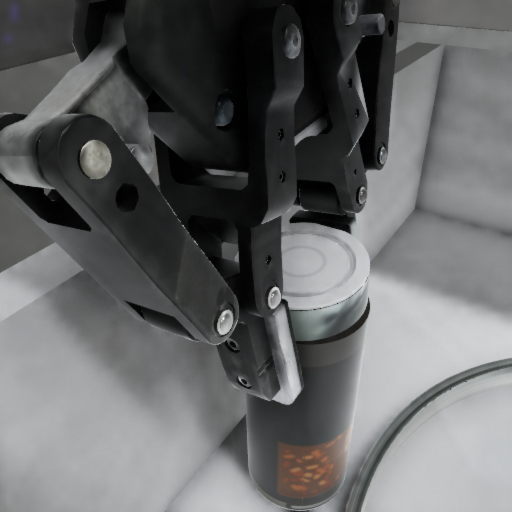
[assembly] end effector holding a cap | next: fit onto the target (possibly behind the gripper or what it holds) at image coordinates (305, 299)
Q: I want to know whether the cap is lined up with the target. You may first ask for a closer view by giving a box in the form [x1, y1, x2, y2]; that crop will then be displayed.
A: [110, 130, 390, 410]
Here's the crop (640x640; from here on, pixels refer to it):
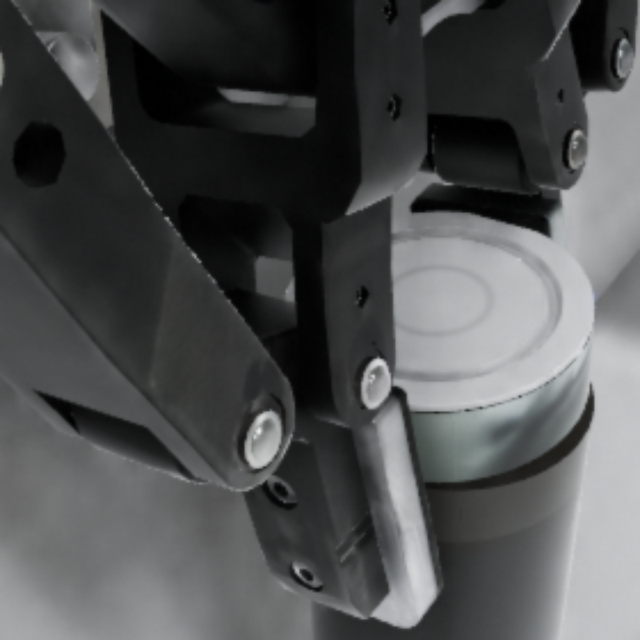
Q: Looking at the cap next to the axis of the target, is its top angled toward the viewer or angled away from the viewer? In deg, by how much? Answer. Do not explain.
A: 4 degrees toward
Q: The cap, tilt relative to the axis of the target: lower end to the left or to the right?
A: Right
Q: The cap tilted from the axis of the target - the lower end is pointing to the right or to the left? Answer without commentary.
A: Right
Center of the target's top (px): x=445, y=387
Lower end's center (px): x=439, y=372
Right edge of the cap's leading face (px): x=589, y=373
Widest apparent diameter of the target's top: 294 px
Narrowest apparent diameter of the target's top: 186 px
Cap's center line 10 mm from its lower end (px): x=437, y=315
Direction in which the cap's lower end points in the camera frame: [0.08, 0.79, 0.61]
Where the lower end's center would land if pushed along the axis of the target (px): x=438, y=385
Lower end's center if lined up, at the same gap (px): x=446, y=373
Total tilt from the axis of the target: 5 degrees
